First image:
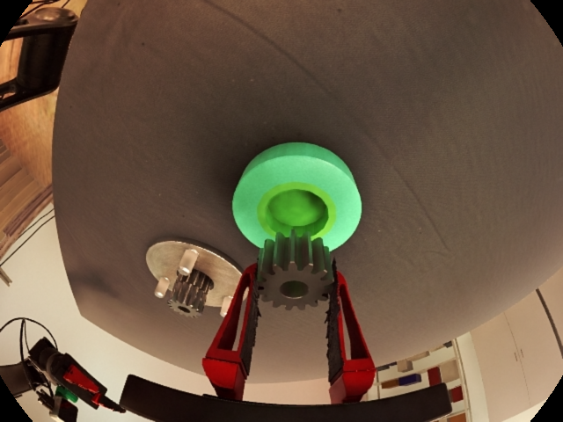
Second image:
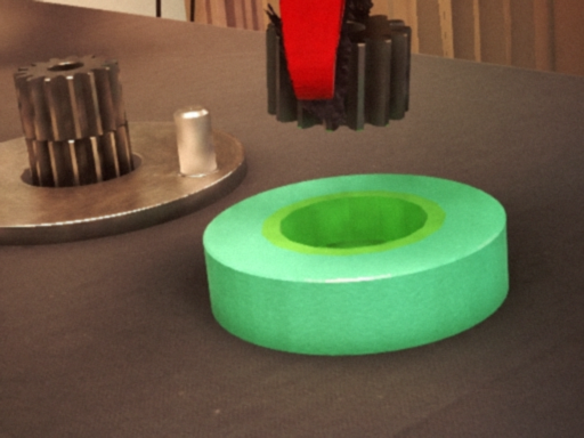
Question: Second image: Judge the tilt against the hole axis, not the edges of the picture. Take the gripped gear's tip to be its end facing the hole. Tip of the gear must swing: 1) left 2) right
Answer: 2
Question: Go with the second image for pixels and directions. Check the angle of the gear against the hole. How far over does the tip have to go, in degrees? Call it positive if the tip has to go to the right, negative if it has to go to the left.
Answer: +5°
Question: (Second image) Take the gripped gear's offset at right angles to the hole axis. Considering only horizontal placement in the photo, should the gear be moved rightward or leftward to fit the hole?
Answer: It should be moved rightward.
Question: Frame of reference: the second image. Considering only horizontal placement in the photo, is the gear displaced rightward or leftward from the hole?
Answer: It's displaced leftward.
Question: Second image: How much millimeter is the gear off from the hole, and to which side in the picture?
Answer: 2.0 mm to the left
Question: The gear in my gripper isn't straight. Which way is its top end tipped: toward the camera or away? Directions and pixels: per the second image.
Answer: Toward the camera.
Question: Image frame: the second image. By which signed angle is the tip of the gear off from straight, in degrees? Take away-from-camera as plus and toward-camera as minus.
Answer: +2°
